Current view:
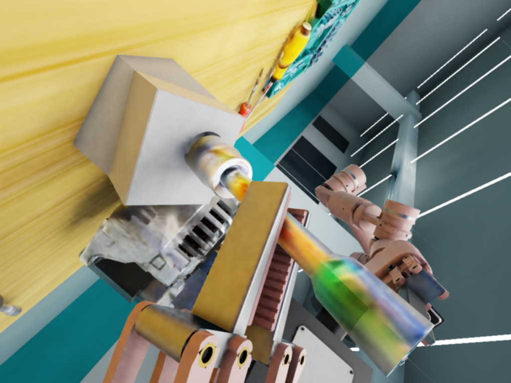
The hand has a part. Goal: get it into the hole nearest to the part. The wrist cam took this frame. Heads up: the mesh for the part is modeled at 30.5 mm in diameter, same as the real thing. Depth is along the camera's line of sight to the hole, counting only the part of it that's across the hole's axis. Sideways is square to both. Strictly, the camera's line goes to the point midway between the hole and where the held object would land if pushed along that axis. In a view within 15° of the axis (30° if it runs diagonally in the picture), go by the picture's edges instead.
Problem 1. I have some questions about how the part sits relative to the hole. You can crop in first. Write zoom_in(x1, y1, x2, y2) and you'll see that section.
zoom_in(110, 90, 330, 310)
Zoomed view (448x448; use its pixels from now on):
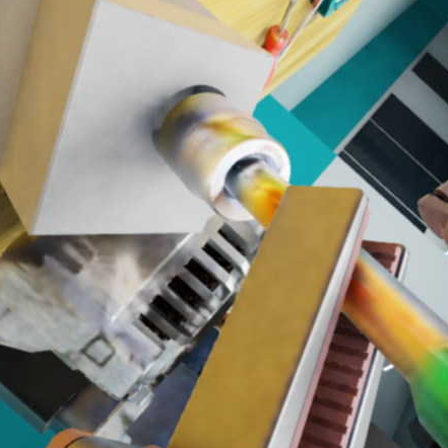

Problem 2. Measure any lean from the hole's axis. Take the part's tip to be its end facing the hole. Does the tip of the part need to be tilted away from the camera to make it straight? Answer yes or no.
no

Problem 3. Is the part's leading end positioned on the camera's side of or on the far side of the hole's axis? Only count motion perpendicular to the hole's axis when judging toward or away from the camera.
Camera's side

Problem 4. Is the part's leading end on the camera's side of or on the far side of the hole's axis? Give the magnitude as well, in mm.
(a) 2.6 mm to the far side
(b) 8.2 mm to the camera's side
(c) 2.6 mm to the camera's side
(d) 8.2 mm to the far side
c
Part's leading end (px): [201, 135]
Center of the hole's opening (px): [193, 127]
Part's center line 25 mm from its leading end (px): [234, 165]
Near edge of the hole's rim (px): [166, 101]
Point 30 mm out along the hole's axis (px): [240, 169]
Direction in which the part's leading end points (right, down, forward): [-0.53, -0.47, 0.71]
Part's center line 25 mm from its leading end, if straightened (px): [242, 172]
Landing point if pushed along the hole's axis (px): [188, 123]
